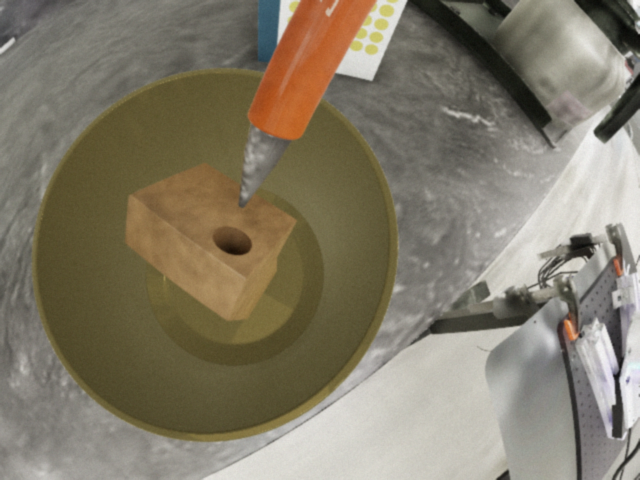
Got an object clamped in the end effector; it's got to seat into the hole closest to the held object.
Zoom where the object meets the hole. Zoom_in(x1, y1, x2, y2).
zoom_in(140, 40, 410, 310)
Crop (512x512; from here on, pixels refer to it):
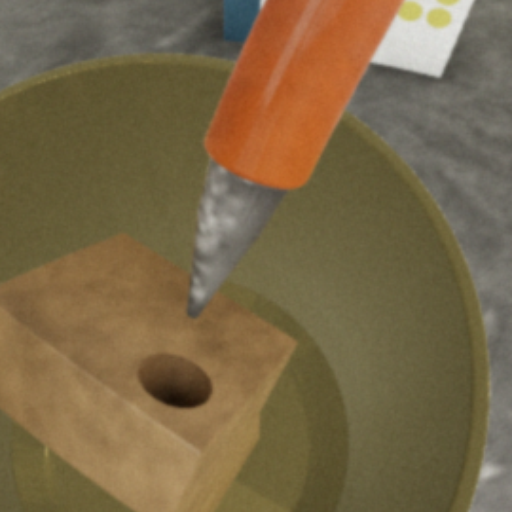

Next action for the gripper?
Swing the object's back end 5° to the far side, pivoting on its leading end. Shift the object 5.3 mm to the far side. Then guide it straight in.
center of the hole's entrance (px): [175, 379]
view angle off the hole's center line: 51°
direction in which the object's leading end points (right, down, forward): [-0.44, 0.68, 0.59]
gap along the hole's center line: 15.0 mm
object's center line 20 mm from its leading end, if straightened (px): [252, 177]
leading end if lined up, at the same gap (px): [207, 300]
